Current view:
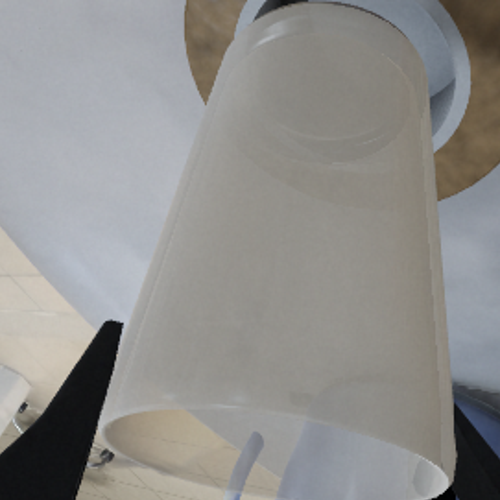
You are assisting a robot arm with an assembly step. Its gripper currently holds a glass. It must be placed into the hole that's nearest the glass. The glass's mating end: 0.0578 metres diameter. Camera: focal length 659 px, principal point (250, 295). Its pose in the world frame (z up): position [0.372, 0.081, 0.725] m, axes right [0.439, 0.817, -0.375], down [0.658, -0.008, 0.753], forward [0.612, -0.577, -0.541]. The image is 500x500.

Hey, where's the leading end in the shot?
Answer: (322, 83)

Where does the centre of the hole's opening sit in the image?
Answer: (345, 78)

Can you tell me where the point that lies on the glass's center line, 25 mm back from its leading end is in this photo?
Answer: (312, 157)

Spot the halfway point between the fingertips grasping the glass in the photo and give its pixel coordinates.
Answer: (279, 377)

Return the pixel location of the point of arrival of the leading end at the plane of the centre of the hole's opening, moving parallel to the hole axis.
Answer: (333, 63)

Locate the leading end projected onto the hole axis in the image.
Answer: (334, 98)

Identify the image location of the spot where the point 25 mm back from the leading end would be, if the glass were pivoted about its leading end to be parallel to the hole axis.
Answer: (290, 143)

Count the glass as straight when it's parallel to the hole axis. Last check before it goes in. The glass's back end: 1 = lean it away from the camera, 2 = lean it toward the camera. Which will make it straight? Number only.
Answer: 2

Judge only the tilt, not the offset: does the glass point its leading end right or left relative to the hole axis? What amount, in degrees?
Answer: 15° left

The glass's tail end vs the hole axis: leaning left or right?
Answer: right

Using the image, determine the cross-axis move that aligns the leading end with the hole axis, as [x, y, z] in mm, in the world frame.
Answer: [5.2, 1.5, 0.0]

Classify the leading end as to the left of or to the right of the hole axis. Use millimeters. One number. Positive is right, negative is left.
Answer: -5

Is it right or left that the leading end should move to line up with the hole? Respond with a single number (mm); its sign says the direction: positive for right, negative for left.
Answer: +5

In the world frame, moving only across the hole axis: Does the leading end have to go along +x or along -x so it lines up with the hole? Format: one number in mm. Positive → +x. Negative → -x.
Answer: +5

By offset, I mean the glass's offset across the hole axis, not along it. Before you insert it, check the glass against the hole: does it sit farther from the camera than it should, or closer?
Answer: Closer

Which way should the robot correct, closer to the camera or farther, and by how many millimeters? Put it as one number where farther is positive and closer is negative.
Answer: +2 mm

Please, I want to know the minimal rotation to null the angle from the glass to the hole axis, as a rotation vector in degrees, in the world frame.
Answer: [8, -14, 0]

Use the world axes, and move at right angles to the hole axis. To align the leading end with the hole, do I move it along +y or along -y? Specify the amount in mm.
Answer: 2 mm +y
